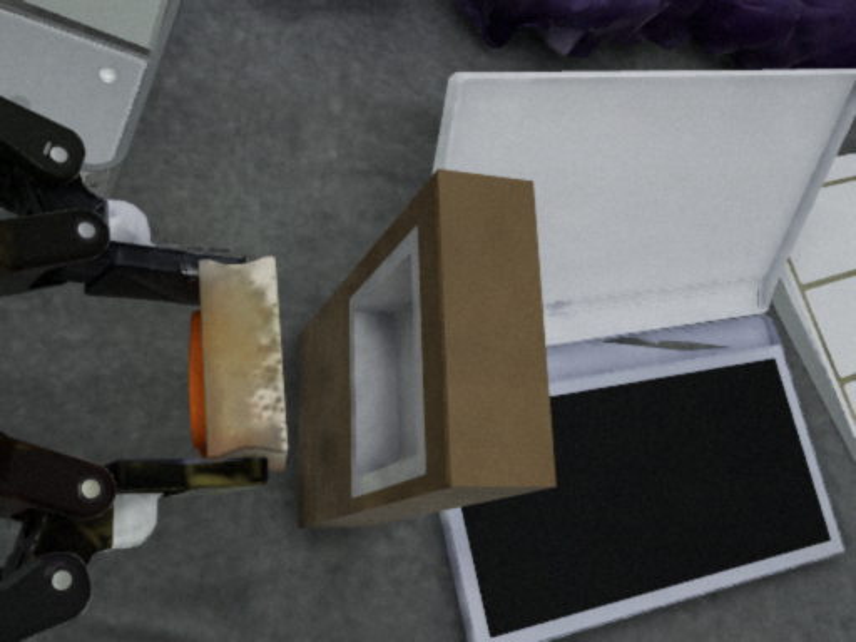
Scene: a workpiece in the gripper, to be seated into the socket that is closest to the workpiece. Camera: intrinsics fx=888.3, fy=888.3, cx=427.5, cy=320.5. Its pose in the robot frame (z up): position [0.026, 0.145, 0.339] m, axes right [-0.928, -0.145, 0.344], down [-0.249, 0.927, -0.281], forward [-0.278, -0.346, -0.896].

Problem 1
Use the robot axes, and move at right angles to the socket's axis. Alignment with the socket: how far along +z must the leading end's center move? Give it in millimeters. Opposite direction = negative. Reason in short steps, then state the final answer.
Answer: Move down in the image ≈ -0.7 mm, along [-0.19, 0.95, -0.24]
Move farther from the camera ≈ 1.1 mm, along [0.05, -0.23, -0.97]
z: -0.7 × -0.24 + 1.1 × -0.97 = -0.9 mm
=> -0.9
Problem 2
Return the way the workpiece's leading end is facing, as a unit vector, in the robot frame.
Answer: [-0.95, -0.26, 0.18]
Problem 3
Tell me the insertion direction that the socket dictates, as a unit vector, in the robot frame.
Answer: [-0.98, -0.20, 0.00]
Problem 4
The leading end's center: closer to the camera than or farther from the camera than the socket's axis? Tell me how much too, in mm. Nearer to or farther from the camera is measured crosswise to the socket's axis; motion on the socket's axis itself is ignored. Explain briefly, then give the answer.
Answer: Leading end at [280, 371], socket at [381, 373]
Gap along the axis ≈ 28.5 mm
Pushed straight in, it lands at [382, 375]
Its miss has a component of 1.2 px closer to the camera
Scale that way ≈ 1.07 px/mm
Offset = 1.2 / 1.07 = 1.1 mm
=> closer, 1.1 mm
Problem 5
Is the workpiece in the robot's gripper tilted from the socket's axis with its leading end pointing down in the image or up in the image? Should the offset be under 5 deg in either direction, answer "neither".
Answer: up
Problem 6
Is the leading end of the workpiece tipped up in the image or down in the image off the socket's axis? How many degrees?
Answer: up, 6 deg
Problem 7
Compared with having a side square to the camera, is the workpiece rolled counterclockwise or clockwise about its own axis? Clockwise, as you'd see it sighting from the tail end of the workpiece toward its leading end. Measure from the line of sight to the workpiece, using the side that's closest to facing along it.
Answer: counterclockwise
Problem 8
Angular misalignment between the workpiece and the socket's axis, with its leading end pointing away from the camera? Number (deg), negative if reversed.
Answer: -9
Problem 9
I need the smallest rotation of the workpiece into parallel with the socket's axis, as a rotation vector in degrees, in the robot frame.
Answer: [2, -10, -4]
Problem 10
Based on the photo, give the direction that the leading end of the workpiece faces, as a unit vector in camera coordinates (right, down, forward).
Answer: [0.98, -0.06, 0.19]
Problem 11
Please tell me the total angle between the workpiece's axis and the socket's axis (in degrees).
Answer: 11 deg
